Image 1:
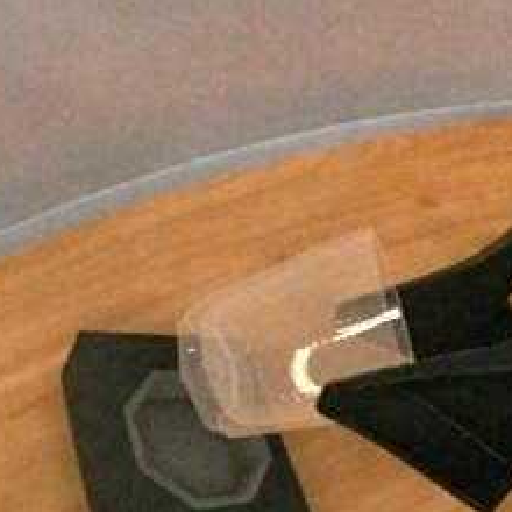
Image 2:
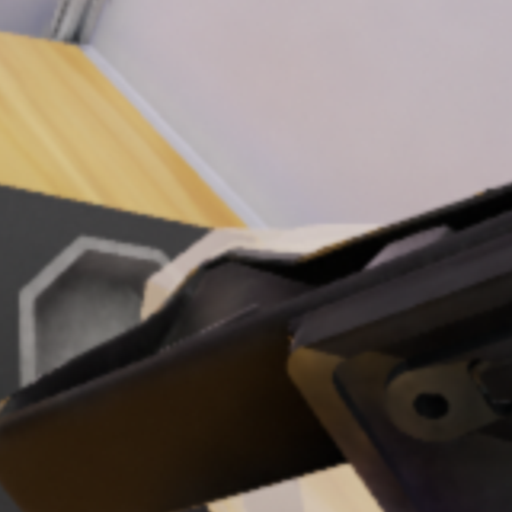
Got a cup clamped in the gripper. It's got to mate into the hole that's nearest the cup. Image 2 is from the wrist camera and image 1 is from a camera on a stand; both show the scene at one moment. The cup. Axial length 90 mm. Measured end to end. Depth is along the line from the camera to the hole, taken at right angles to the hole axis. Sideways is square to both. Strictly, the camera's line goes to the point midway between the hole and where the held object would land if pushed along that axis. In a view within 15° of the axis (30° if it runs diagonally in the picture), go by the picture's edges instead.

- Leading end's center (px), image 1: (211, 370)
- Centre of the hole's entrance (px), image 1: (201, 434)
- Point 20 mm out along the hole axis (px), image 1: (219, 413)
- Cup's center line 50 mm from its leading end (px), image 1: (310, 341)
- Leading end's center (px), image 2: (234, 336)
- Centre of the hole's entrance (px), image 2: (132, 355)
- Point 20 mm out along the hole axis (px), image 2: (169, 334)
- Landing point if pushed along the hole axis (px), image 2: (185, 360)
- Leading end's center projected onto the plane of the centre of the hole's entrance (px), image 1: (189, 398)

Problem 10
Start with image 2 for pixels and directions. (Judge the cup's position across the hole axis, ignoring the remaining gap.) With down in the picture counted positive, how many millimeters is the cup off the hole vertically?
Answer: 9 mm

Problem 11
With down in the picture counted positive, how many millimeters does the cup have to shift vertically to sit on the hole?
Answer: -9 mm

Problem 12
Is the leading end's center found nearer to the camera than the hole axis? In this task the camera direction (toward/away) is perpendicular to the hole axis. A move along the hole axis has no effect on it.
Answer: No

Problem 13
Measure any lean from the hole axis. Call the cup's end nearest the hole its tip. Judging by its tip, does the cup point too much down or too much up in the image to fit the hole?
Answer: up

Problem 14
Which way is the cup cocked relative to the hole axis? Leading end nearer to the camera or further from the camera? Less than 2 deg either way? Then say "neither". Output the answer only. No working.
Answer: Further

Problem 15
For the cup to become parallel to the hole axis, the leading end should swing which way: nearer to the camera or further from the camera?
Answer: Nearer
